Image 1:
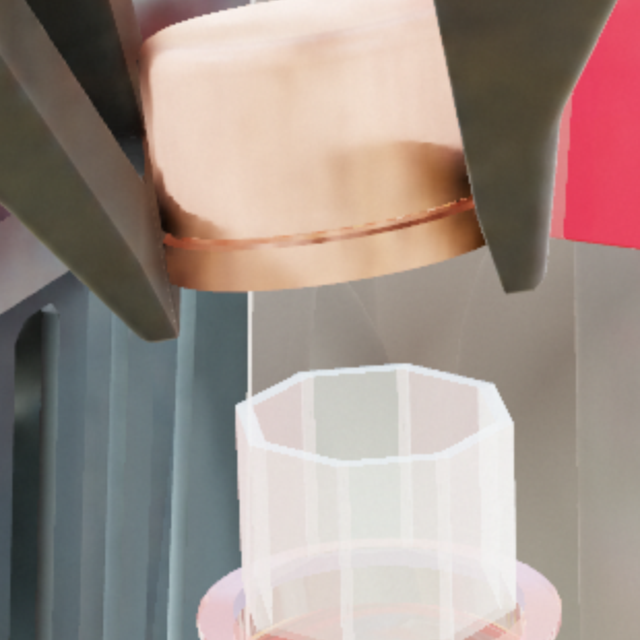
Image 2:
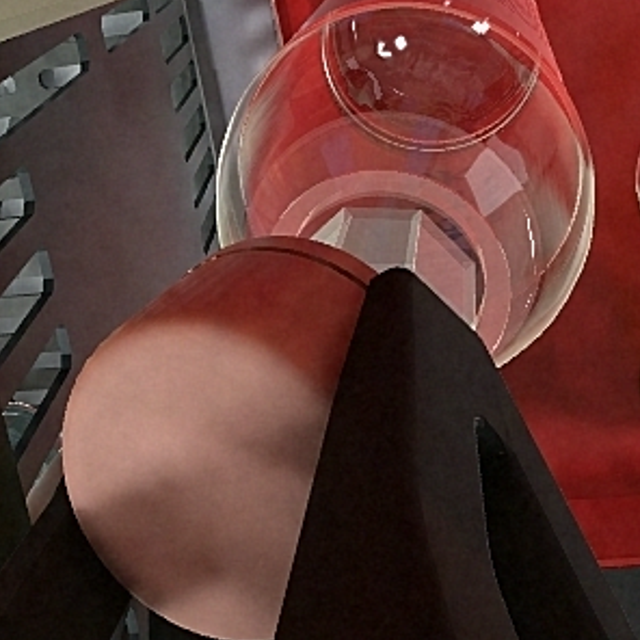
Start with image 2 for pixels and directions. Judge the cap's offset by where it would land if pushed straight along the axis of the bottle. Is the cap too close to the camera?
Yes.

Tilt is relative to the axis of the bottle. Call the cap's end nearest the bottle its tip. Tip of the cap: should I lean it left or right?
Left.

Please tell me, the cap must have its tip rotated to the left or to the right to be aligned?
To the left.

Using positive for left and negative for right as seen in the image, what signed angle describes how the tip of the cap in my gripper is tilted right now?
-11°

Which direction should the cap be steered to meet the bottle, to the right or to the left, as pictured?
It should be steered to the right.
